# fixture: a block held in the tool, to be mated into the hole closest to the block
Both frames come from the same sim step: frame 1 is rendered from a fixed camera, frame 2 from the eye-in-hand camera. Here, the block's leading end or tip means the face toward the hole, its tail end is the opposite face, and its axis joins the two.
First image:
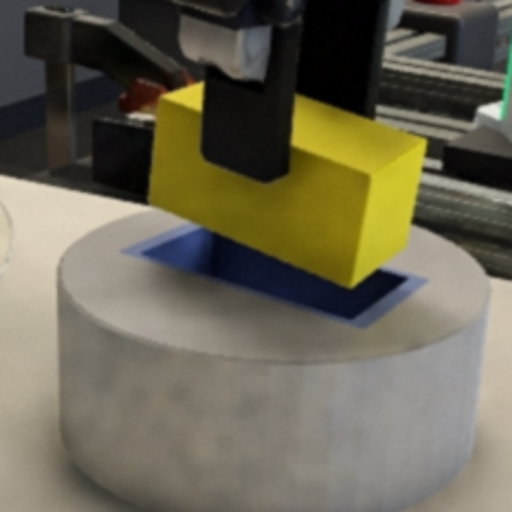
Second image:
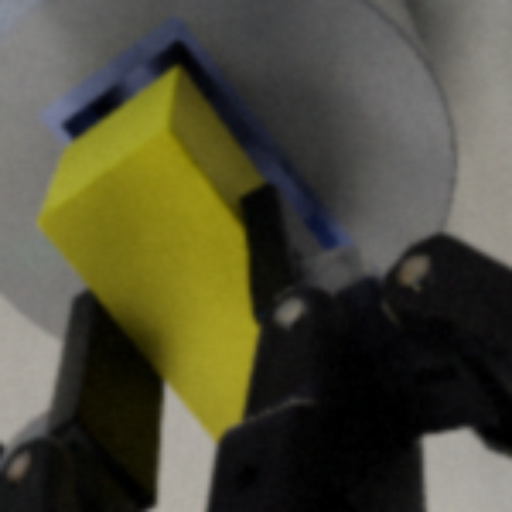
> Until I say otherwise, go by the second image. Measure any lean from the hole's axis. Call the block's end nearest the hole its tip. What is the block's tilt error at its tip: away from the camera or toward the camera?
The tip is off by 7° away from the camera.
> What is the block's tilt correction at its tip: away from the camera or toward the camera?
The tip needs 7° toward the camera.
